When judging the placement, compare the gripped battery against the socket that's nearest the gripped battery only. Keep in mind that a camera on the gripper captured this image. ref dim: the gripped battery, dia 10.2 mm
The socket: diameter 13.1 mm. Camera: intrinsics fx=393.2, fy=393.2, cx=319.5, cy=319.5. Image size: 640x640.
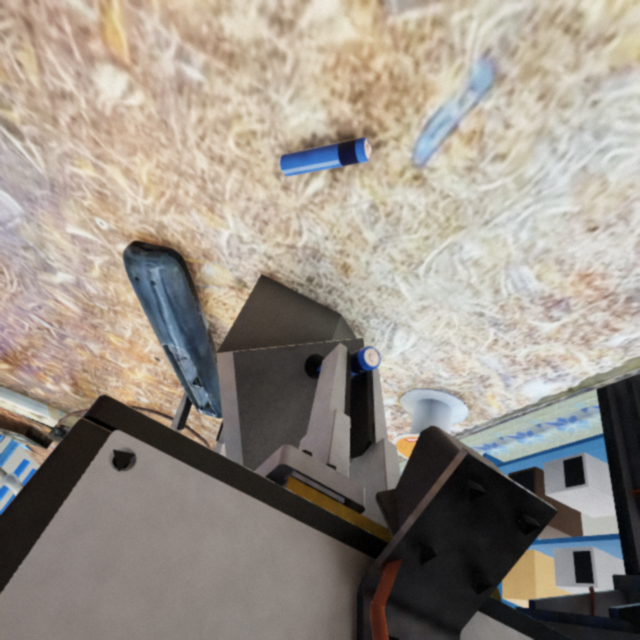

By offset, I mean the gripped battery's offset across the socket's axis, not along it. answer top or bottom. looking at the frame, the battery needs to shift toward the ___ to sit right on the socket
top
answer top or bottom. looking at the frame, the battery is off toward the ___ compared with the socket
bottom
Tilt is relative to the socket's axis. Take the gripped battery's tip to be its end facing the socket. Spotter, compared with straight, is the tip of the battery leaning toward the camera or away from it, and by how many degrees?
Toward the camera, 2°
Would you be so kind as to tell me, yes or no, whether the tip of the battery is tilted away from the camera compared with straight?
No
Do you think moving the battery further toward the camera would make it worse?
No
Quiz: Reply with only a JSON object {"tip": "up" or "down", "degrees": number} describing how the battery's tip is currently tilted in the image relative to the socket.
{"tip": "down", "degrees": 12}
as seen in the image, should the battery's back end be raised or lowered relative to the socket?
it should be lowered.
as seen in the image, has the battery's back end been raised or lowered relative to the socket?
it's been raised.
